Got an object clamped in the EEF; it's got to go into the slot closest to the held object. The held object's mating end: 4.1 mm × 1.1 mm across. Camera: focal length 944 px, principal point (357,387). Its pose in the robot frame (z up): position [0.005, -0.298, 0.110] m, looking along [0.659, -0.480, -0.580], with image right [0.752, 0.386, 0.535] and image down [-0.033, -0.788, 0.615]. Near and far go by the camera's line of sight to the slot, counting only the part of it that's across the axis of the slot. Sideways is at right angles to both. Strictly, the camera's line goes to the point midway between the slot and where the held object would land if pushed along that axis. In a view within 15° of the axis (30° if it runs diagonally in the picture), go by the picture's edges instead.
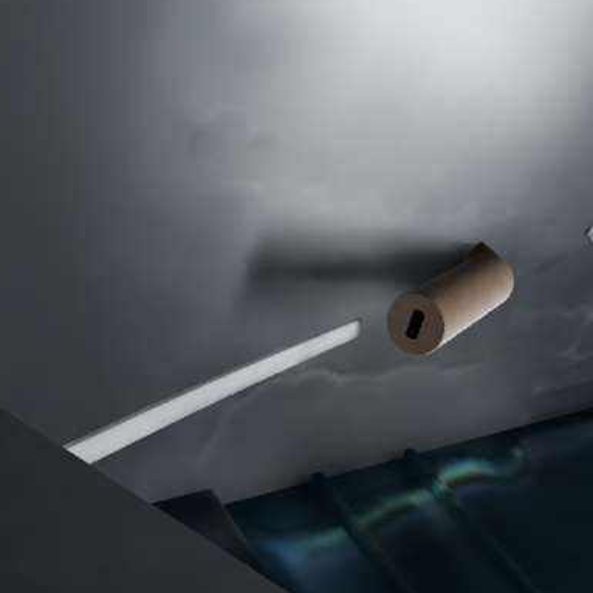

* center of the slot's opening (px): (415,324)
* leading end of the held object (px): (357,327)
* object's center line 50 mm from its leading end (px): (184,412)
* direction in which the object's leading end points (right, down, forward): [0.40, -0.25, 0.88]
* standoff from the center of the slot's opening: 1.2 mm
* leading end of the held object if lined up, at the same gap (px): (412,326)
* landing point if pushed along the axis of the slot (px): (360,325)
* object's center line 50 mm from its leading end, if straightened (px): (169,430)
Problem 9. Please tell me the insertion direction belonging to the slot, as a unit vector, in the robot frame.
[0.90, 0.00, -0.43]
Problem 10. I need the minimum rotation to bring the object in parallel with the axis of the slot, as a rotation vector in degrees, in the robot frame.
[2, -1, 3]
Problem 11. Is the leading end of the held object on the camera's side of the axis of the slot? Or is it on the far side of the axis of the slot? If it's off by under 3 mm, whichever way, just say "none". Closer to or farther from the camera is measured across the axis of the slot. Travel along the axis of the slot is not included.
far side
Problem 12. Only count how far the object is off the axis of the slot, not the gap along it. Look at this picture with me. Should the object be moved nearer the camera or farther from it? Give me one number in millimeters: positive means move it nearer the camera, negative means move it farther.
+8.8 mm
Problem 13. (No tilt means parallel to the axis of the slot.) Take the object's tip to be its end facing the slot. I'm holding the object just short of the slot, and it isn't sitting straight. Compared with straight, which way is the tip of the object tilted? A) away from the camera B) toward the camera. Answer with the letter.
A
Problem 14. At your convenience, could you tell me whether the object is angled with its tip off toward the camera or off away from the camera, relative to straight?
Away
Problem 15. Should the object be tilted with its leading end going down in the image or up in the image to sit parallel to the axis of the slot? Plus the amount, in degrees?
up, 1°
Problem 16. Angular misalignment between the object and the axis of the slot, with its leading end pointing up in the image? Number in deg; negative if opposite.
-1
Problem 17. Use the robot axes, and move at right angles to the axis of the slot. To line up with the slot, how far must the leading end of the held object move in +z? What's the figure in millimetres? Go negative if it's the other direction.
7.4
